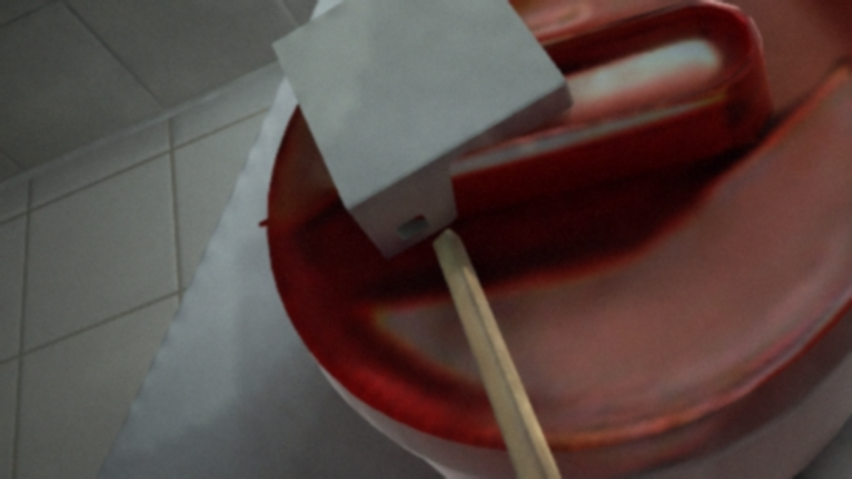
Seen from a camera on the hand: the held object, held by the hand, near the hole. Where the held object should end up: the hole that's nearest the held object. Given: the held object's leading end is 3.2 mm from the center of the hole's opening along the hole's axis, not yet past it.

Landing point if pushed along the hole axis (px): [439, 228]
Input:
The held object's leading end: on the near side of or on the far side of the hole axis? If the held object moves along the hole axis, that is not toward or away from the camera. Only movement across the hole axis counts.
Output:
Far side
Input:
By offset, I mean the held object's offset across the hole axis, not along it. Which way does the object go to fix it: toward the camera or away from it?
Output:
Toward the camera, 4.0 mm.
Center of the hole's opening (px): [412, 227]
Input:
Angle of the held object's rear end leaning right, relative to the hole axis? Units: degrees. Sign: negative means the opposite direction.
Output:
-4
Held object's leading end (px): [445, 240]
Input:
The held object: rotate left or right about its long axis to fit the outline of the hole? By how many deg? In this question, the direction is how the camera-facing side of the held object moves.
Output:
18° right
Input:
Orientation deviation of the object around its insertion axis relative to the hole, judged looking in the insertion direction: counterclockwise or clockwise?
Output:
counterclockwise
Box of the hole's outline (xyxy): [396, 214, 430, 241]
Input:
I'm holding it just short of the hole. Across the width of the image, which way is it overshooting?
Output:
To the right.
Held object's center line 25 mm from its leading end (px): [476, 317]
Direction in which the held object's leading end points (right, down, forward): [-0.18, -0.49, 0.85]
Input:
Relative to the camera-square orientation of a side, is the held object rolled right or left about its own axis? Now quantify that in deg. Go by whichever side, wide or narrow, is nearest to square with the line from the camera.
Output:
26° left
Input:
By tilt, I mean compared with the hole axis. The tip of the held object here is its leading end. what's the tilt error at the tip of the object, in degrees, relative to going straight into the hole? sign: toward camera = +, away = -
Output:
-23°
